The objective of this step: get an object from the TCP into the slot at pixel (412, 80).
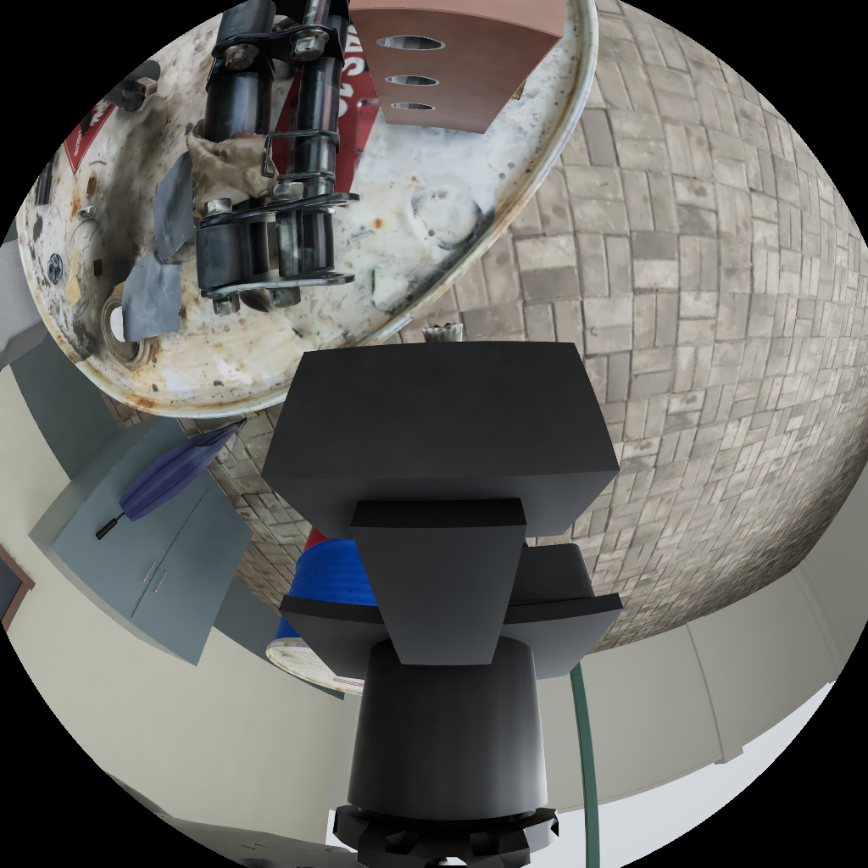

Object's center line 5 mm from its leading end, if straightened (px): (440, 335)
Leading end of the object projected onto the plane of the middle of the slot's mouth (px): (475, 77)

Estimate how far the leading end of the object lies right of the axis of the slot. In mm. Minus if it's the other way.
23.2
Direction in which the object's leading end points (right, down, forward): [-0.06, -0.80, -0.60]

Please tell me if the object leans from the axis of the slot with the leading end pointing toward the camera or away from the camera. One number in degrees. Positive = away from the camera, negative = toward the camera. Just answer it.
-2
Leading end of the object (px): (442, 324)
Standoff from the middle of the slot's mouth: 103.7 mm

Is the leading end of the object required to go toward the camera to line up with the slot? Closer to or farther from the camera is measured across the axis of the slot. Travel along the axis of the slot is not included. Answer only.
No

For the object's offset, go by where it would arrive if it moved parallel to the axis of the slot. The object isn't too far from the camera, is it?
No, it isn't.
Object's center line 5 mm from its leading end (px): (443, 335)

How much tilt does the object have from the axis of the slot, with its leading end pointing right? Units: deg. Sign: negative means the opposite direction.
-10

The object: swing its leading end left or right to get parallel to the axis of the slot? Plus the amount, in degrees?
Right, 10°
